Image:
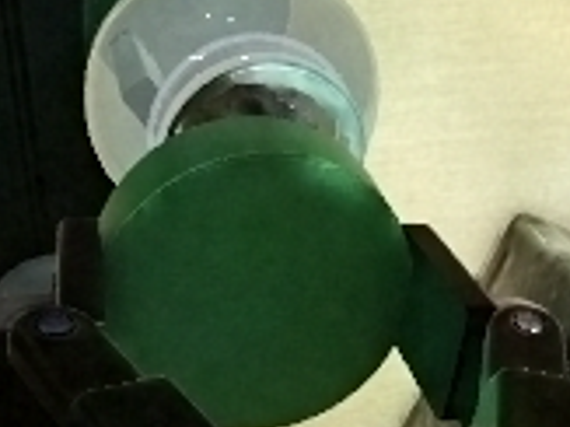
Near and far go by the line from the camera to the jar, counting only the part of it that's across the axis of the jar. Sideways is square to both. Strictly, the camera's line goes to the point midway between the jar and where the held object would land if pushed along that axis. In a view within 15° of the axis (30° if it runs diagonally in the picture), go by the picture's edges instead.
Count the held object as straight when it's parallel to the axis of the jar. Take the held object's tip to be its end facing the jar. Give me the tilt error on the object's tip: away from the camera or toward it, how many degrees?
Away from the camera, 4°
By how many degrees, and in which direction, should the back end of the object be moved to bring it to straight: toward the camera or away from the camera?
4°, away from the camera
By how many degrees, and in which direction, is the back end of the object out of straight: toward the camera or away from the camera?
4°, toward the camera
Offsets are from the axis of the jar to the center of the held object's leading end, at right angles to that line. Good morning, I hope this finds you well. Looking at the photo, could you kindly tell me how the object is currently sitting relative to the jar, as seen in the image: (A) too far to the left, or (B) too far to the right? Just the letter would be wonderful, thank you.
A
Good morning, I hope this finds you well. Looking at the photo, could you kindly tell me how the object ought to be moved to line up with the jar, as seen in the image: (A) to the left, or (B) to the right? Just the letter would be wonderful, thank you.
B
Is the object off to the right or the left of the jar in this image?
The left
